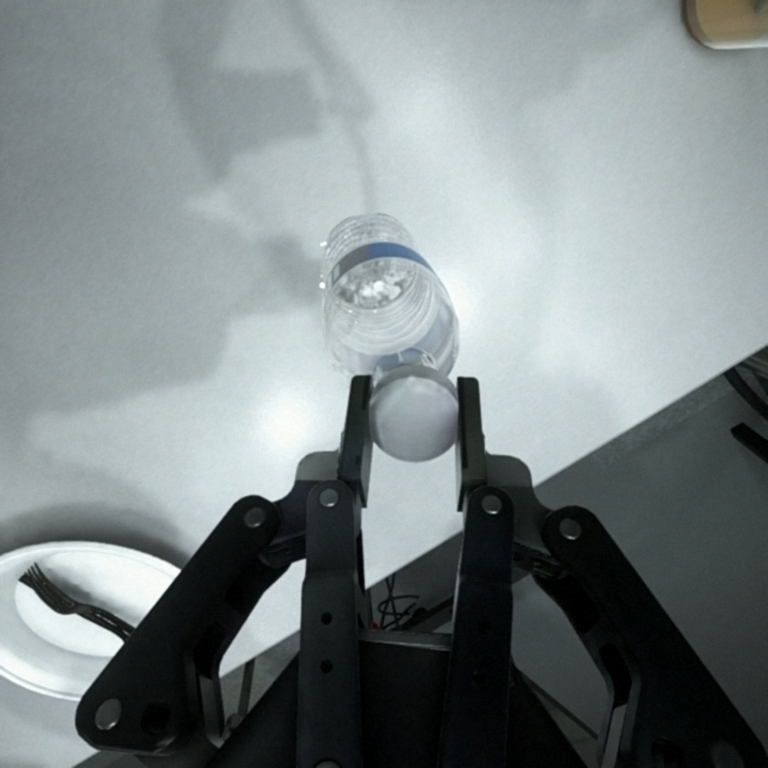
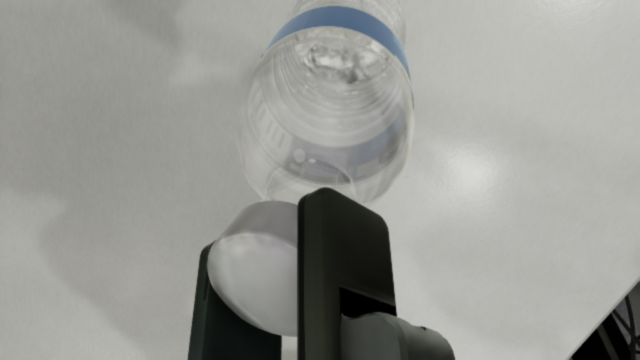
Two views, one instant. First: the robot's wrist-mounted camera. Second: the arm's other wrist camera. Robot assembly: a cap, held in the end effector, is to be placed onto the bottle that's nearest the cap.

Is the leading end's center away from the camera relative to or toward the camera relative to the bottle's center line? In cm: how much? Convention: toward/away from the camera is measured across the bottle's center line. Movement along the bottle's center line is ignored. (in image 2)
Toward, 0.16 cm
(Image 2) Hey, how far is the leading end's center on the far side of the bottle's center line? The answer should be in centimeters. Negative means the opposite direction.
-0.16
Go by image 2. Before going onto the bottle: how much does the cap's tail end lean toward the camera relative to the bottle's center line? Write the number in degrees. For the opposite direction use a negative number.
-4
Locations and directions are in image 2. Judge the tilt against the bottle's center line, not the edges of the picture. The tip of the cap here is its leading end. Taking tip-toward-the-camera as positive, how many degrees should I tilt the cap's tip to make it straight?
-4 degrees
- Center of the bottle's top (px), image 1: [408, 389]
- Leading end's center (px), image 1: [415, 405]
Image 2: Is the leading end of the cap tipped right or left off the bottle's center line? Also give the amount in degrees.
Right, 12 degrees
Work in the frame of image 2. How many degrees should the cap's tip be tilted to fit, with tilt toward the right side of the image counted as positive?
-12°
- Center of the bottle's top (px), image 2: [306, 217]
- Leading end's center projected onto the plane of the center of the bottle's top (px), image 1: [407, 383]
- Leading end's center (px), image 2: [289, 252]
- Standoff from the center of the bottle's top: 1.59 cm
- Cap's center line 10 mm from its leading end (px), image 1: [413, 419]
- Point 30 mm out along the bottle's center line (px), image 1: [422, 436]
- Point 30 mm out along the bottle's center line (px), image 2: [287, 305]
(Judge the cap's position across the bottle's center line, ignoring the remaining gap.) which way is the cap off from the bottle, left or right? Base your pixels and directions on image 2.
left
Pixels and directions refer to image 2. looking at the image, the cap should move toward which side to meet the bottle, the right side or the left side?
the right side
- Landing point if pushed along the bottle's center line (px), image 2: [299, 211]
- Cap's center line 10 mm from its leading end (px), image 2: [272, 283]
